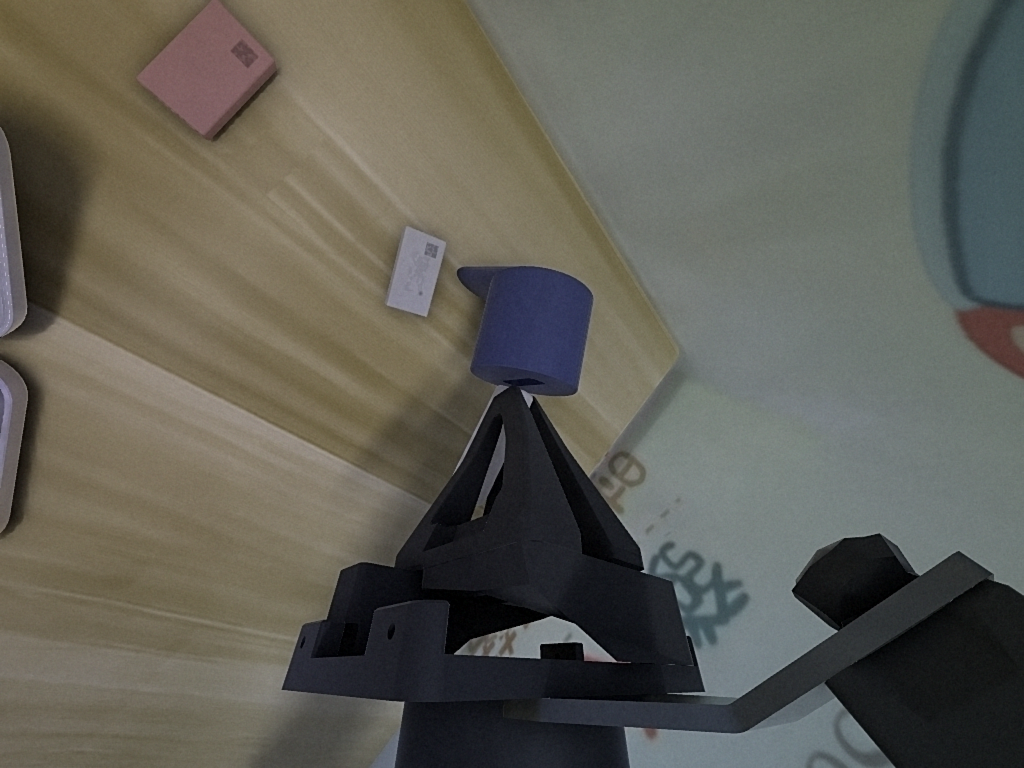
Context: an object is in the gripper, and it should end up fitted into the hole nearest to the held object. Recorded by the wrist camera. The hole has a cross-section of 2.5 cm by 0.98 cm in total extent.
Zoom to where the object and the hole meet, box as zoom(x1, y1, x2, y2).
zoom(460, 330, 560, 430)
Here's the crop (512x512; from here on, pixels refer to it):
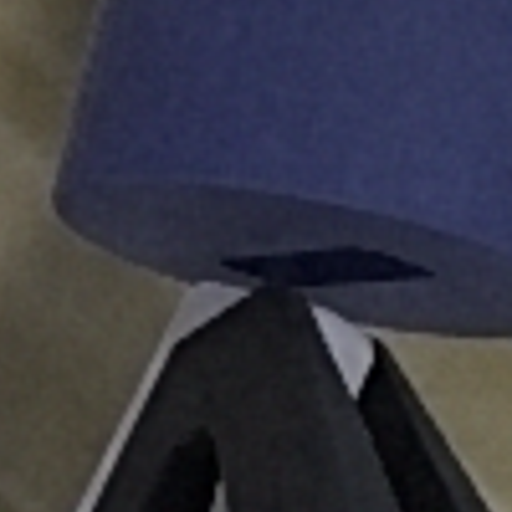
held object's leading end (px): [284, 305]
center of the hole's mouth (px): [322, 268]
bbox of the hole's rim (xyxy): [208, 245, 448, 288]
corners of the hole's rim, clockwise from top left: [208, 260], [362, 245], [448, 277], [287, 288]
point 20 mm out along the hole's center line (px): [278, 478]
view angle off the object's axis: 82°
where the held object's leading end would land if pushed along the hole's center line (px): [295, 254]
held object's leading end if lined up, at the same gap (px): [312, 318]
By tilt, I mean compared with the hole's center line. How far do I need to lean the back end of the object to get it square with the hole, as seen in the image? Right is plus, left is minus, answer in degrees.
14°
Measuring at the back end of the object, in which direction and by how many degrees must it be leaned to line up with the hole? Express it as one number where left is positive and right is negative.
-14°
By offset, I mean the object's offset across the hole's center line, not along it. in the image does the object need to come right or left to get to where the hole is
right
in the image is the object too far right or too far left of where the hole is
too far left
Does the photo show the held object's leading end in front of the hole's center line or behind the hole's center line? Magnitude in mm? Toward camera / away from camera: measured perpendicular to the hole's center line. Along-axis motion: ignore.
Can't tell exactly from this view: somewhere between 7.0 mm in front and 4.0 mm behind. I'd look again from closer, or from another side.
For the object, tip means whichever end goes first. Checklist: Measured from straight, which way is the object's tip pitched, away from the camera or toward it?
The tip is pitched 2° toward the camera.
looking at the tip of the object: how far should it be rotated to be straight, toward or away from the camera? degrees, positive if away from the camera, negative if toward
+2°
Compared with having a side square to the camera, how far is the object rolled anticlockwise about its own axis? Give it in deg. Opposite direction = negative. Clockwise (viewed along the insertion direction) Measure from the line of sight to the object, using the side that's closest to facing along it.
-32
